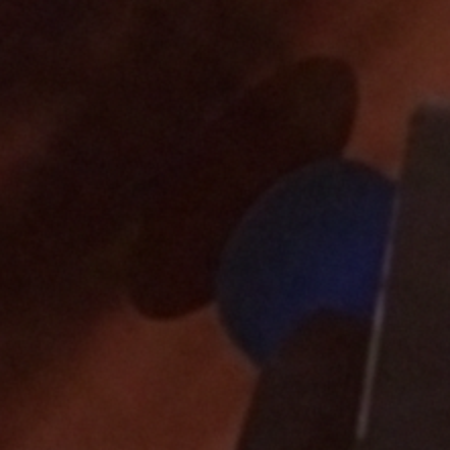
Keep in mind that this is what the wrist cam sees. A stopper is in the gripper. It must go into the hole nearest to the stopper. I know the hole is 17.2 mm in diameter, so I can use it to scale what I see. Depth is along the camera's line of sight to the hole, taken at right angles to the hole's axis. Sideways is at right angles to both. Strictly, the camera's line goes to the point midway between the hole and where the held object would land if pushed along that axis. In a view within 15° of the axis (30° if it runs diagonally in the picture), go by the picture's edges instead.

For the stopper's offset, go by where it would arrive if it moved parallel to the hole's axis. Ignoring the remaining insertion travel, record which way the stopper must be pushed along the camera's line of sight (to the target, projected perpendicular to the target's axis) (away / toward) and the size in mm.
Away, 1.6 mm

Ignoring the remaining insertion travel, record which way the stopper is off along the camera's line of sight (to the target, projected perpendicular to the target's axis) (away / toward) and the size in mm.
Toward, 1.6 mm
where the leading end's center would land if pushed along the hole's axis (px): [229, 192]
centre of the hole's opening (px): [246, 190]
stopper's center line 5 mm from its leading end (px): [356, 297]
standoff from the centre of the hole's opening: 4.6 mm

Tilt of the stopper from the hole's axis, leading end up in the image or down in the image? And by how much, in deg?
down, 1°

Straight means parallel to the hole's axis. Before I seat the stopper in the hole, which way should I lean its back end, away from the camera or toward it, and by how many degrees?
Away from the camera, by 11 degrees.

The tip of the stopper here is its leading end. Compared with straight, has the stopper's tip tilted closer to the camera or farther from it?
Farther from the camera.
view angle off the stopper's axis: 57°

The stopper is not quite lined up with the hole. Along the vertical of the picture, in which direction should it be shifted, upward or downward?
Upward
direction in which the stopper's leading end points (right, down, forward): [-0.65, -0.49, 0.58]
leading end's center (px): [292, 245]
